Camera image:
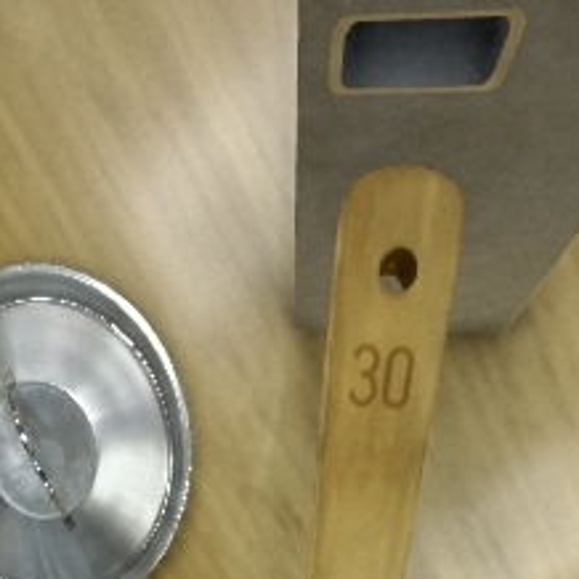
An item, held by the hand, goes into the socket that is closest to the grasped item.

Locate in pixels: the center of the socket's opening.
[420, 55]
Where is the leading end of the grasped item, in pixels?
[405, 177]
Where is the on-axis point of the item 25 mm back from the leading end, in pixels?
[385, 330]
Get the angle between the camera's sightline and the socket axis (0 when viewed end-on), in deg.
58
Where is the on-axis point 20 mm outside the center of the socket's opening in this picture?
[402, 197]
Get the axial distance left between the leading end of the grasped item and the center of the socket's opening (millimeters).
16.2
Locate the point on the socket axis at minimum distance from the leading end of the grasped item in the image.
[405, 171]
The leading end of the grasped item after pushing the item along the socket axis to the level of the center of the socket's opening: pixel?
[420, 62]
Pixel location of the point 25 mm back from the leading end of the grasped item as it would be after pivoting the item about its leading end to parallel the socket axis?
[385, 333]
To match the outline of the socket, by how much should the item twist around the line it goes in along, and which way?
Anticlockwise, 7°.
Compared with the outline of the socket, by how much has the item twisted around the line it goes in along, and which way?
Clockwise, 7°.
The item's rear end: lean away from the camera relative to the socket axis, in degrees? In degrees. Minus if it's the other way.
-2
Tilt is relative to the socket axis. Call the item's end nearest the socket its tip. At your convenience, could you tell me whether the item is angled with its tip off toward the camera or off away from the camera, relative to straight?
Away
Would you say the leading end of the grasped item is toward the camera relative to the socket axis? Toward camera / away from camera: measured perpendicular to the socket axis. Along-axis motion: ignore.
no
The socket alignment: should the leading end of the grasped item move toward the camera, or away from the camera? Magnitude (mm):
1.7 mm toward
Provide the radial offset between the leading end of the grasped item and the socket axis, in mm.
1.7
